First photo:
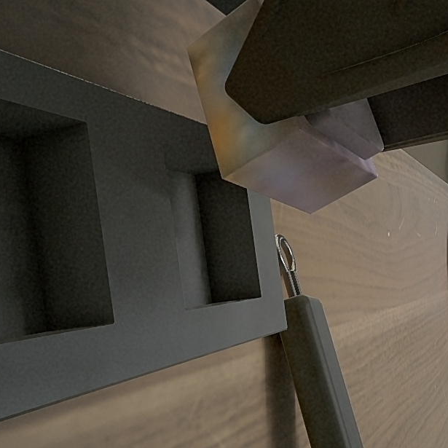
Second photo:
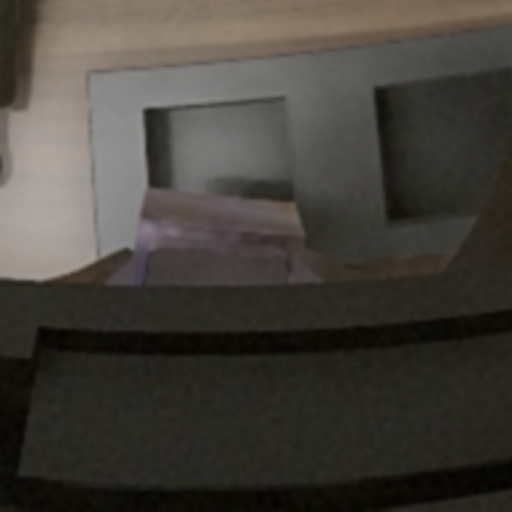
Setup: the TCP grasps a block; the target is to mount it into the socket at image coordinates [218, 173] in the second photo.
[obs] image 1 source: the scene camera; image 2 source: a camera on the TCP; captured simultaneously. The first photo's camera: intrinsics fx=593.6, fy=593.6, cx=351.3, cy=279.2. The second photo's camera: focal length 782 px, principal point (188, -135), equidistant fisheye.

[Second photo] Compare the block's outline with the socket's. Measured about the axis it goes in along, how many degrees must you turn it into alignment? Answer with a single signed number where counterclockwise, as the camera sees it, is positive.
+13 degrees
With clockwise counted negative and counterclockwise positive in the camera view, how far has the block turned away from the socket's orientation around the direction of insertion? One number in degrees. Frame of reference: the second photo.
-13°
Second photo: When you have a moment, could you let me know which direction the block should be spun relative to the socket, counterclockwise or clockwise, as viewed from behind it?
Counterclockwise
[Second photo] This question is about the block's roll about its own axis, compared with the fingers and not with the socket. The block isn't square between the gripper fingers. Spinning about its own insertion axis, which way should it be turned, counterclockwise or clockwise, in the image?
counterclockwise
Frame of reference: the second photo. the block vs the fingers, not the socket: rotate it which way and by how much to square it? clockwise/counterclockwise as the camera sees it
counterclockwise, 7°
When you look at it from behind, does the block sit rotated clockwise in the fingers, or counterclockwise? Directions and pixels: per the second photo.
clockwise
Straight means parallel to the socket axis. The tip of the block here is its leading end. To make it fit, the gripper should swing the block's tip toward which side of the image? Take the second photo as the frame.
Right
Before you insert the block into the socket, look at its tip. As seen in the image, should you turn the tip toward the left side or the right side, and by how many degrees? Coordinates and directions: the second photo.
The right side, 7 degrees
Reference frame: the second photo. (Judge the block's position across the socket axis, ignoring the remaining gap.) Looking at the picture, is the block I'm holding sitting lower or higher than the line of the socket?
lower
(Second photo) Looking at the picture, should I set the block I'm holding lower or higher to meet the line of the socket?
higher
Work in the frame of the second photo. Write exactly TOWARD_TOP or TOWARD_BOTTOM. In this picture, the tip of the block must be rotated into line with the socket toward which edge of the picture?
TOWARD_BOTTOM
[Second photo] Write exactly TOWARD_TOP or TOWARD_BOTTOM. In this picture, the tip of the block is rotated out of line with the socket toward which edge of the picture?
TOWARD_TOP
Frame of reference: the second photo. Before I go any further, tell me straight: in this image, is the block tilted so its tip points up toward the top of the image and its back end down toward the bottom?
Yes
